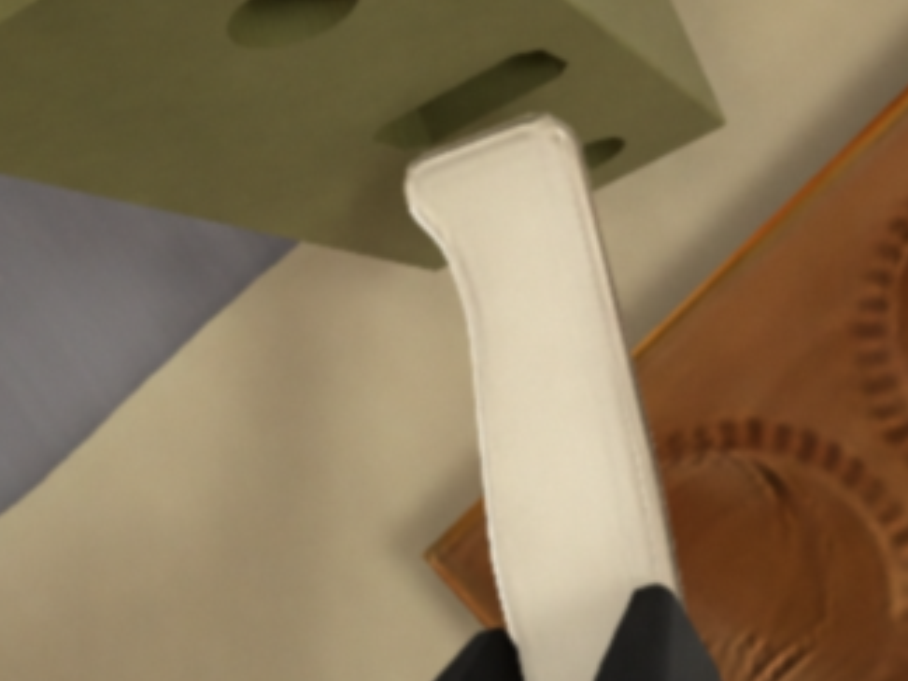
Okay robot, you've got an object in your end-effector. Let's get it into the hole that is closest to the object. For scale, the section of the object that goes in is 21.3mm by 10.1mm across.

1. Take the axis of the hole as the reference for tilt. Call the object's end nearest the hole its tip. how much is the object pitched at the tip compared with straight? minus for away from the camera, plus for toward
-6°
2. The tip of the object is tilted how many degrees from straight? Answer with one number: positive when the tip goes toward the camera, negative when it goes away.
-6°
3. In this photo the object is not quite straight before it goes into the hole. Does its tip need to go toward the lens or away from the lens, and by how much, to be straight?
Toward the lens, 6°
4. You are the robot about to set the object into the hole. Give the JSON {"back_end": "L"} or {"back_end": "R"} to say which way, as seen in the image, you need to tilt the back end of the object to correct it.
{"back_end": "R"}
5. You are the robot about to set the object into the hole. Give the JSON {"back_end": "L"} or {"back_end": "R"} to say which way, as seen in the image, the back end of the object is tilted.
{"back_end": "L"}
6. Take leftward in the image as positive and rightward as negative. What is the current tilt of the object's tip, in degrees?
-10°
